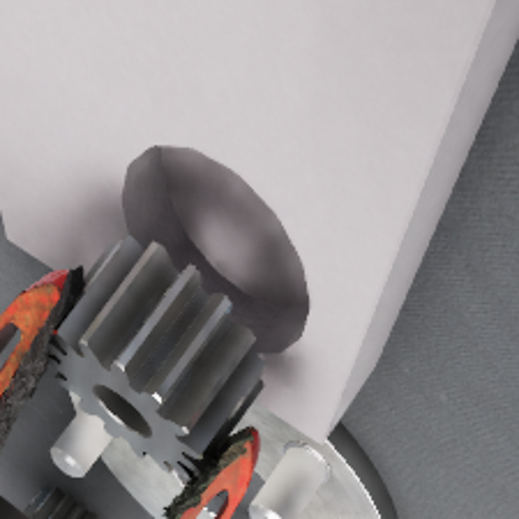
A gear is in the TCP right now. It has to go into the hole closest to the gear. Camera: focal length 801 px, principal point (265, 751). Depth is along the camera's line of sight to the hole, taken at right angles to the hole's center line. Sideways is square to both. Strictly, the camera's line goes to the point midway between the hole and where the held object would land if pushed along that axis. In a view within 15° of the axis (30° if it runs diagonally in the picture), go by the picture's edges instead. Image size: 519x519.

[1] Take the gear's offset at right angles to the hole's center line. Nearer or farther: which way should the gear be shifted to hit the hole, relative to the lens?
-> Nearer
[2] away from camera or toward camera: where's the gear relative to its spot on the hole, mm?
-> away from camera, 10.0 mm
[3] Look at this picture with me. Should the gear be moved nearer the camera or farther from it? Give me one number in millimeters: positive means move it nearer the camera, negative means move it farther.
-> +10.0 mm
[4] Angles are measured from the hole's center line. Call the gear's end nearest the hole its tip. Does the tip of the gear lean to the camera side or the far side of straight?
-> It leans to the camera side, by 8°.
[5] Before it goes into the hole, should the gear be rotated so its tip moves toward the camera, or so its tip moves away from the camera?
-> It should be rotated so its tip moves away from the camera.
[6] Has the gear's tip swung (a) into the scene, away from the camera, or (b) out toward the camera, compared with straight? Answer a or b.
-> b
